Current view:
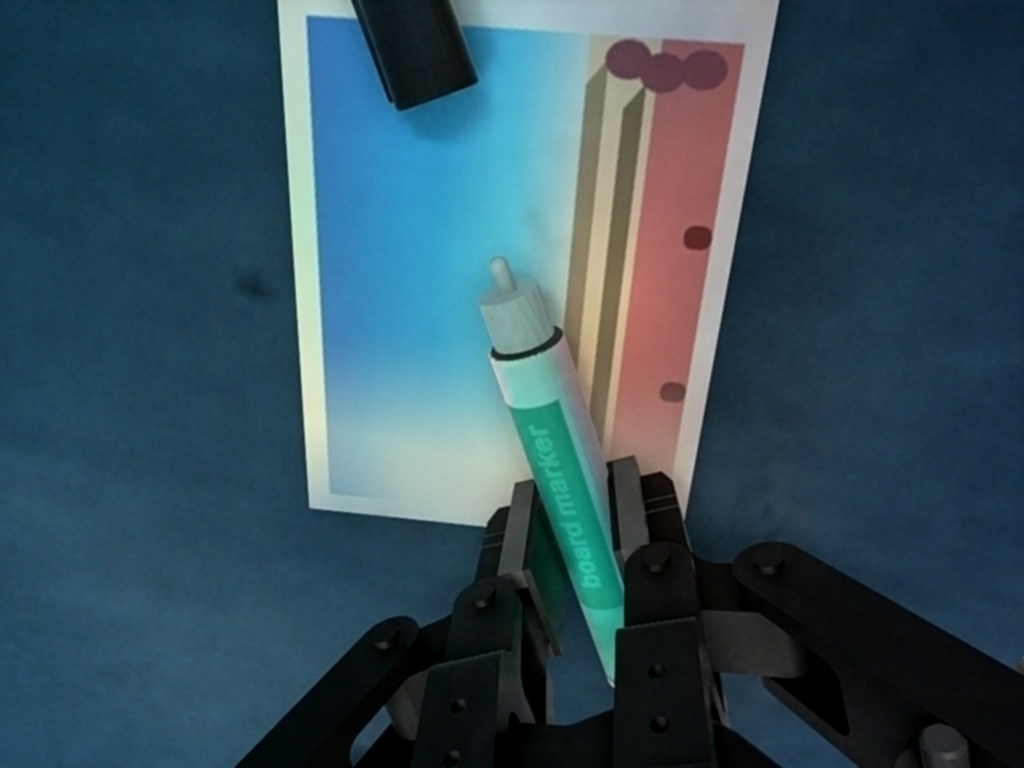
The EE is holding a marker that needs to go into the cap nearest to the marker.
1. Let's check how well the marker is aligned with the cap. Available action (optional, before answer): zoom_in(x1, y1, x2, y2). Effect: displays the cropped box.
zoom_in(240, 0, 760, 520)
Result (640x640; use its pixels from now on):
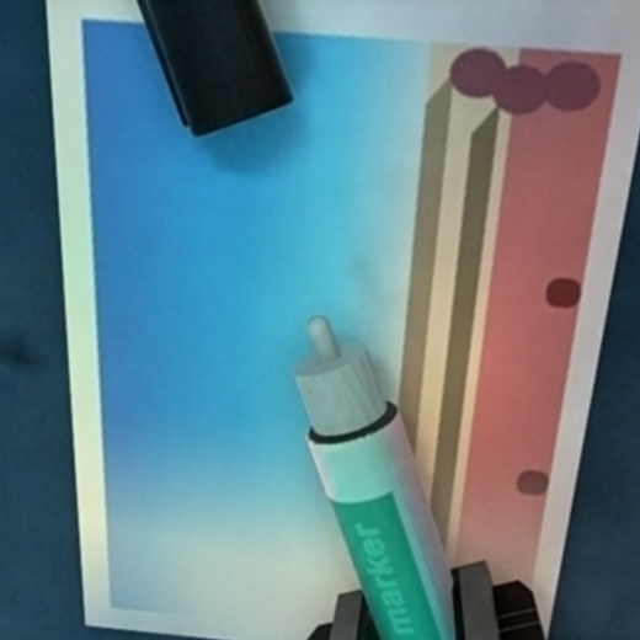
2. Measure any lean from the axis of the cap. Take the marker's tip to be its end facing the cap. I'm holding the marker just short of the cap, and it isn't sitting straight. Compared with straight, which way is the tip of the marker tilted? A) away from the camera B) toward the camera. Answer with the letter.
B
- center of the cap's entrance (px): [244, 120]
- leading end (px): [315, 315]
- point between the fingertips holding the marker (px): [426, 638]
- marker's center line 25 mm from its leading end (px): [362, 453]
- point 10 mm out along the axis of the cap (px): [267, 185]
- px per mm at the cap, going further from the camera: 0.0
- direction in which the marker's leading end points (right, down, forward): [-0.31, -0.86, -0.41]
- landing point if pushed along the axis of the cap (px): [247, 119]
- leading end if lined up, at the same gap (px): [310, 308]
